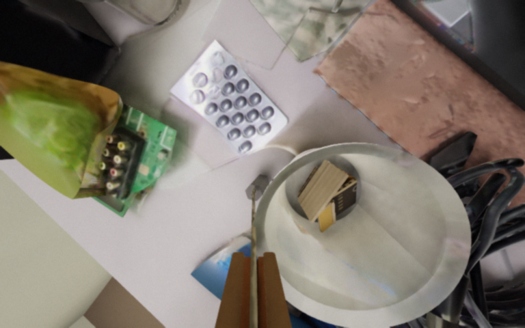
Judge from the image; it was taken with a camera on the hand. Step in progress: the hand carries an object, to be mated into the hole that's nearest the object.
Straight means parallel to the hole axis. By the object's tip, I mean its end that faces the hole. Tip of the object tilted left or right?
Left
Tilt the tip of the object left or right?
Right
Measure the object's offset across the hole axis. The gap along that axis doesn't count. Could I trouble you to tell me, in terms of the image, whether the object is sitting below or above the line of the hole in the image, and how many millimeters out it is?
Above, 3.0 mm
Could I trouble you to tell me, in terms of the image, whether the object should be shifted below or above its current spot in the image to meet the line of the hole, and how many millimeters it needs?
Below, 3.0 mm
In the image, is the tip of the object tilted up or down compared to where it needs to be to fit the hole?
up
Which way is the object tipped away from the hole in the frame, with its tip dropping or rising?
rising
